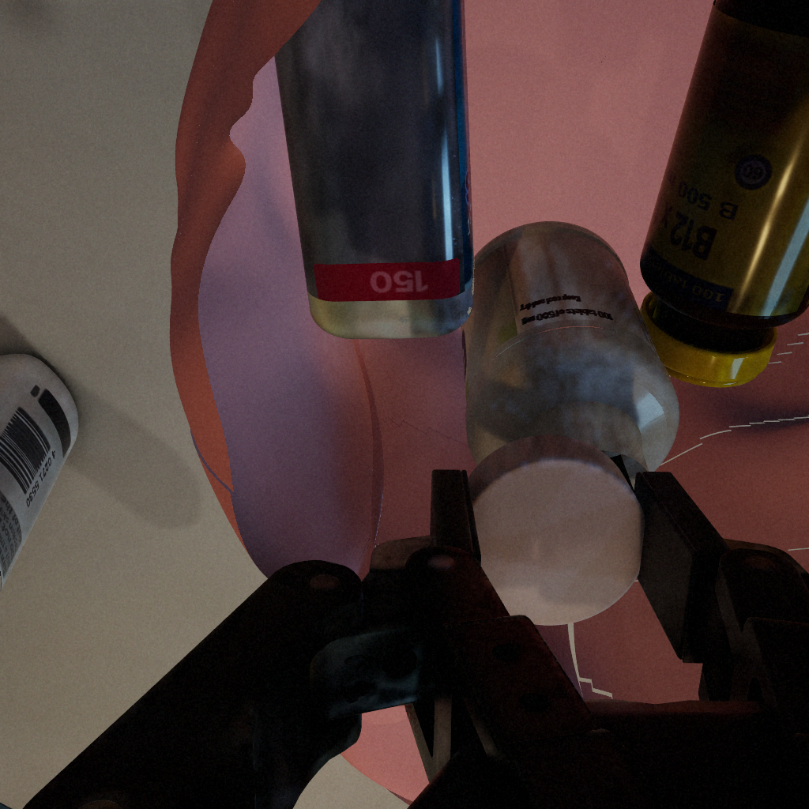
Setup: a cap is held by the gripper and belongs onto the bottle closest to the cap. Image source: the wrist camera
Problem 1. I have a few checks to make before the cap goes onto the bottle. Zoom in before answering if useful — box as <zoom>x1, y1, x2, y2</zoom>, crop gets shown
<zoom>350, 330, 750, 730</zoom>
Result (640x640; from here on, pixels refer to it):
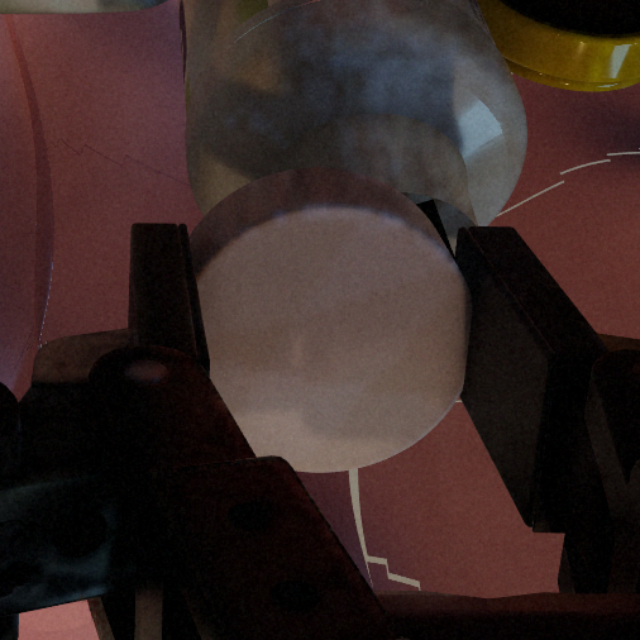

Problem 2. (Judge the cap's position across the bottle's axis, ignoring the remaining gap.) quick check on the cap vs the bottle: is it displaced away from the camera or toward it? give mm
toward the camera, 9 mm

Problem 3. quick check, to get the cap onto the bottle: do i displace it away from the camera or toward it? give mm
away from the camera, 9 mm

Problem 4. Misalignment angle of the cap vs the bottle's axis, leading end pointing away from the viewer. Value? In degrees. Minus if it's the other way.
20

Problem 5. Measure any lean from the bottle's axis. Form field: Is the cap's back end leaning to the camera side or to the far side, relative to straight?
The back end leans 20° to the camera side.

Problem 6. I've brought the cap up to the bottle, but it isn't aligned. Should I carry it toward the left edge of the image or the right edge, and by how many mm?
The right edge, 10 mm

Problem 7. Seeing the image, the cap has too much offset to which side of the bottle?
The left

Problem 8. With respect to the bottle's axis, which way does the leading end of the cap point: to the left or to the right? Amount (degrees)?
4 degrees left

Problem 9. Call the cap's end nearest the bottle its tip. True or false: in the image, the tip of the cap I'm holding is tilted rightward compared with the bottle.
False
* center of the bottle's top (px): (381, 268)
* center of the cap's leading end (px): (311, 299)
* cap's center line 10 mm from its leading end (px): (321, 333)
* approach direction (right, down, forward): [0.01, -0.63, 0.78]
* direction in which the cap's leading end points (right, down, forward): [0.03, -0.31, 0.95]
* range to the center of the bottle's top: 19.2 cm
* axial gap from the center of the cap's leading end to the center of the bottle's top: 12 mm
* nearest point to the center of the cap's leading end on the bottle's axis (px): (395, 328)
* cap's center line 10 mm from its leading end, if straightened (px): (320, 355)
